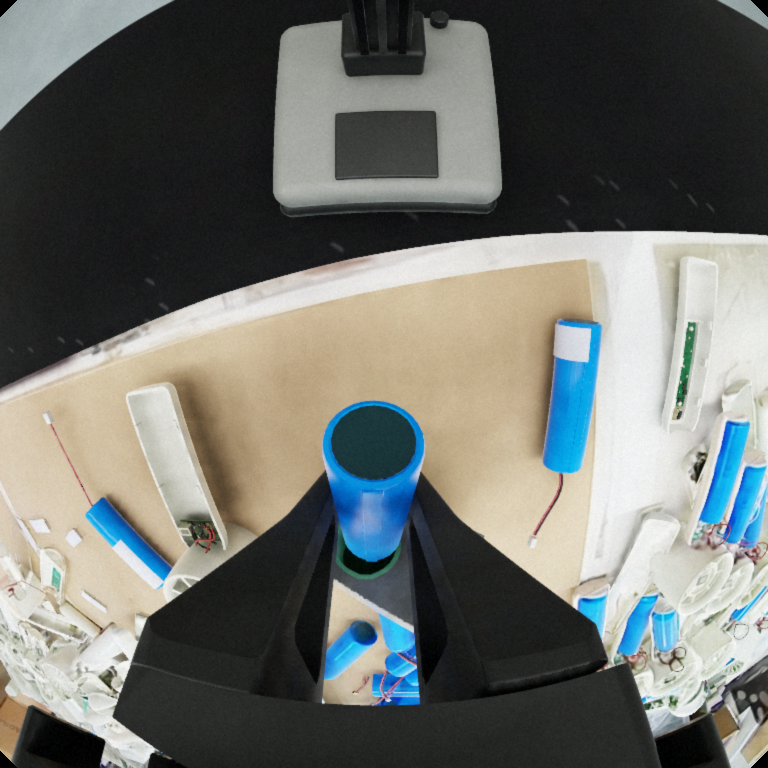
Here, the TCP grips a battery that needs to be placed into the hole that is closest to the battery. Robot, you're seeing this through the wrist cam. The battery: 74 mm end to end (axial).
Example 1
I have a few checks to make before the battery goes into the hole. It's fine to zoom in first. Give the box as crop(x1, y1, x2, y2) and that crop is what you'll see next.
crop(320, 410, 510, 600)
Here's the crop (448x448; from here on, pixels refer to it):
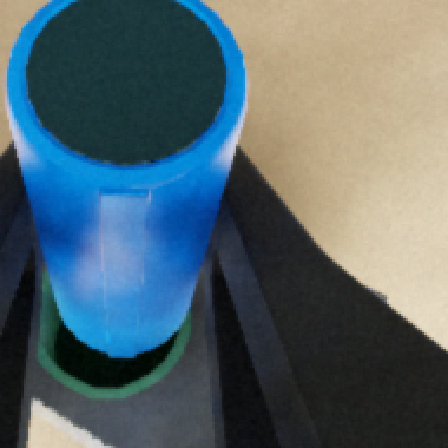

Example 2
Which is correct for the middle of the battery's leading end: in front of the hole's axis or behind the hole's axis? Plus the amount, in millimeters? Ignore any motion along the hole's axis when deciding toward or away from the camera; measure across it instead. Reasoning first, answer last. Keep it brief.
Leading end at (123, 294), hole at (108, 319)
Gap along the axis ≈ 1.4 mm
Pushed straight in, it lands at (123, 296)
Its miss has a component of 18.4 px away from the viewer
Scale that way ≈ 5.67 px/mm
Offset = 18.4 / 5.67 = 3.2 mm
=> Behind, 3.2 mm

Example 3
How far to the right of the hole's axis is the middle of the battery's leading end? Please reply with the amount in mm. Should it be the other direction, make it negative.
3.4

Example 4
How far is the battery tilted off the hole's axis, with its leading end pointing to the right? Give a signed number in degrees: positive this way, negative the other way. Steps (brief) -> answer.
Leading end at (123, 294)
50 mm back along its center line: (124, 179)
If it were straight, that would be at (97, 166)
The difference has a component of 23.5 px to the right
At about 8.85 px/mm, that's 23.5 / 8.85 = 2.7 mm
Its tail end leans asin(2.7 / 50) = 3° that way, so its leading end points to the left
=> -3

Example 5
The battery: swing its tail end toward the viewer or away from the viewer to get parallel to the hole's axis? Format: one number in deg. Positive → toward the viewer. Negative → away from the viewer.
-3

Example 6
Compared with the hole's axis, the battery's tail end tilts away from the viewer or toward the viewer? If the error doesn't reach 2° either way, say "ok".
Toward
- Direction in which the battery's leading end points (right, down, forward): [-0.03, 0.62, 0.78]
